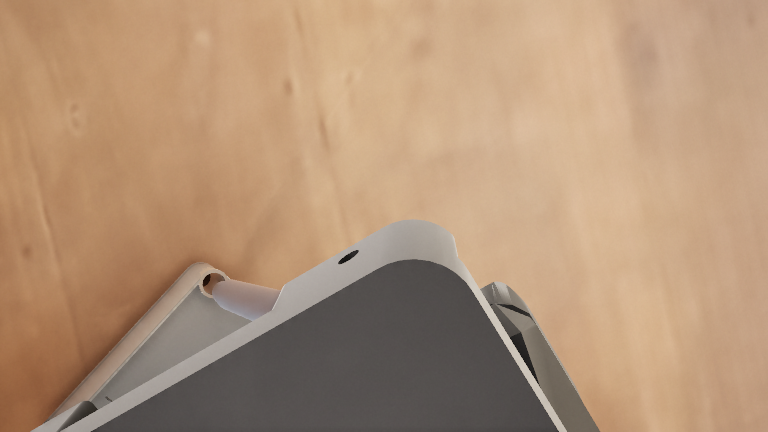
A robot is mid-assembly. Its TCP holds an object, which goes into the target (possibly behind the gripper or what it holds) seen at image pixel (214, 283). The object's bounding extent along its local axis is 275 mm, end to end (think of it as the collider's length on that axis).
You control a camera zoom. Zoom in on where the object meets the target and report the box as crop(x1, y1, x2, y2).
crop(170, 240, 270, 340)
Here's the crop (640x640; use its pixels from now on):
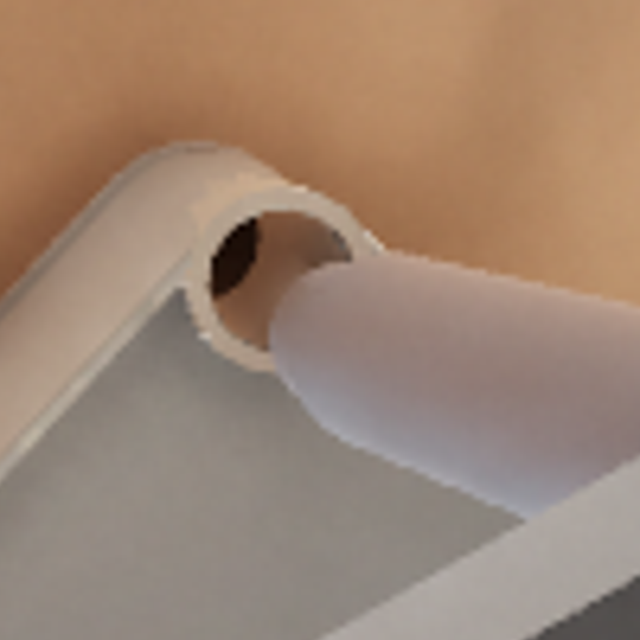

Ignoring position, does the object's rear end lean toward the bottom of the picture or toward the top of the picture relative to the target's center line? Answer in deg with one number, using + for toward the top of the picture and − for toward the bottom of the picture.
1

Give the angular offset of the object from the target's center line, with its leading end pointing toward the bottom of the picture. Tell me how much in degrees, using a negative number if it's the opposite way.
1
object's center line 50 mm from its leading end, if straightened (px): (455, 392)
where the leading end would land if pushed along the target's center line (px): (305, 317)

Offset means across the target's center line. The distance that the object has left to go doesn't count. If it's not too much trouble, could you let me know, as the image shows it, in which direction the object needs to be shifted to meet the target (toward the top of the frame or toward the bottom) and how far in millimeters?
Toward the top of the frame, 3.4 mm

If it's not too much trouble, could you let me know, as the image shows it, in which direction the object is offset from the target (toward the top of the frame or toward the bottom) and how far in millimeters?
Toward the bottom of the frame, 3.4 mm
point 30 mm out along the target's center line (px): (339, 306)
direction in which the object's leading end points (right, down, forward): [-0.41, 0.03, 0.91]
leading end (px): (343, 335)

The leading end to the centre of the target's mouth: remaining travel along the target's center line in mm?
Hard to tell when looking along the axis: about 0 to 30 mm. A side view would help.

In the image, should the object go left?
Yes

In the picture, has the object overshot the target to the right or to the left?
It has overshot to the right.

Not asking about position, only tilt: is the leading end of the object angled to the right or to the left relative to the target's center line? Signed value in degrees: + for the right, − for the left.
-2
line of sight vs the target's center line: 10°
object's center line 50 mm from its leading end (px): (478, 379)
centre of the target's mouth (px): (283, 280)
